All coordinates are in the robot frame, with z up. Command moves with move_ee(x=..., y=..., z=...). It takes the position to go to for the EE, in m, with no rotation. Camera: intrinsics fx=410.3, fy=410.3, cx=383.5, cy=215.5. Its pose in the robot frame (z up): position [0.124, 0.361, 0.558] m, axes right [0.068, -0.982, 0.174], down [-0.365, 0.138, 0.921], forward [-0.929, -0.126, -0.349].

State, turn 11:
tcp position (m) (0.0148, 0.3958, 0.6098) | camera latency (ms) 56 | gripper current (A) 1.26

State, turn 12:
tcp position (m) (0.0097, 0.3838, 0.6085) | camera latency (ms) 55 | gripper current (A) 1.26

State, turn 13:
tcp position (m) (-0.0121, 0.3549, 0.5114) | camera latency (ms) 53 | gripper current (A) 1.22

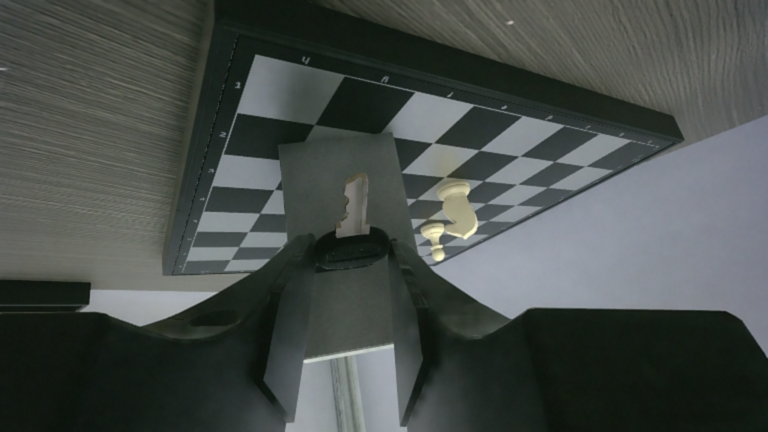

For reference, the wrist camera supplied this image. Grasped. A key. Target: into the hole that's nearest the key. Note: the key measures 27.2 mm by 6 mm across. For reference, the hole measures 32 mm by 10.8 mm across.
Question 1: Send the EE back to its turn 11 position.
move_ee(x=0.0148, y=0.3958, z=0.6098)
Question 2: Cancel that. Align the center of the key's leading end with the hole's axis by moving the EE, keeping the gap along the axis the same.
move_ee(x=-0.0121, y=0.3581, z=0.5015)
